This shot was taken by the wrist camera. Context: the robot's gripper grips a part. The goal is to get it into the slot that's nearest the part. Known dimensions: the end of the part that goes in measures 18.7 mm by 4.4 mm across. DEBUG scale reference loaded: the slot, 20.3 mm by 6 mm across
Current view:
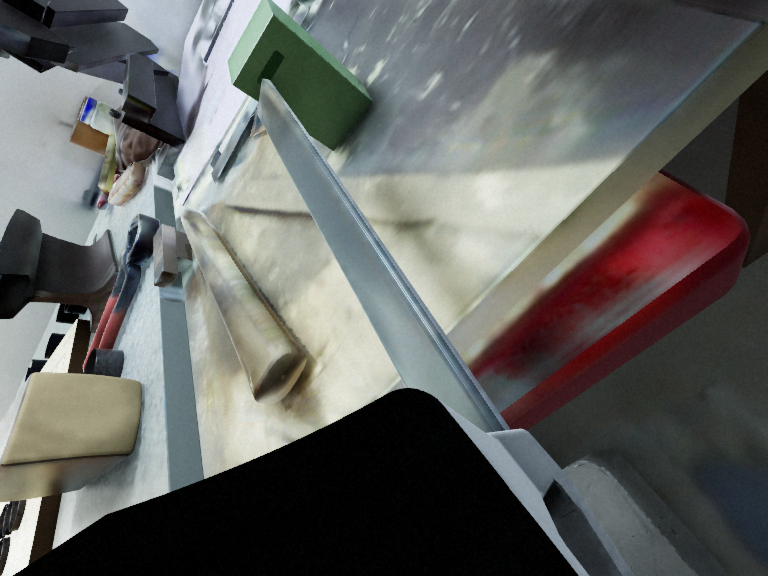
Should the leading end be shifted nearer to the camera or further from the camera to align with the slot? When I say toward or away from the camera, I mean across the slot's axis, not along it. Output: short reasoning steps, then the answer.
Leading end at x=263, y=97, slot at x=270, y=69
Gap along the axis ≈ 24.5 mm
Pushed straight in, it lands at x=257, y=75
Its miss has a component of 3.6 px further from the camera
Scale that way ≈ 2.04 px/mm
Offset = 3.6 / 2.04 = 1.8 mm
=> Nearer
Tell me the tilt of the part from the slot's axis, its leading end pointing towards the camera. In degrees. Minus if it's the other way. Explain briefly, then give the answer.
If it were straight, the part would be seen about 26° from end-on
It's seen about 24° from end-on
Its back end leans 26 - 24 = 2° nearer to the camera, so its leading end points further from the camera
=> -2
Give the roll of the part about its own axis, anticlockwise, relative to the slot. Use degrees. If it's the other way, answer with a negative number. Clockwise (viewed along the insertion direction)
20
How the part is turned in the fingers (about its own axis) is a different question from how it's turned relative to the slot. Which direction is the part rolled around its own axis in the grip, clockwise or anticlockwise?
Anticlockwise
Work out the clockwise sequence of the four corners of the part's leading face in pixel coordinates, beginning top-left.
x=262, y=77, x=271, y=80, x=265, y=116, x=256, y=114
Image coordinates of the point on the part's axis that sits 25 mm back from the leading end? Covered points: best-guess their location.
x=277, y=120
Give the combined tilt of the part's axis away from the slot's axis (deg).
8
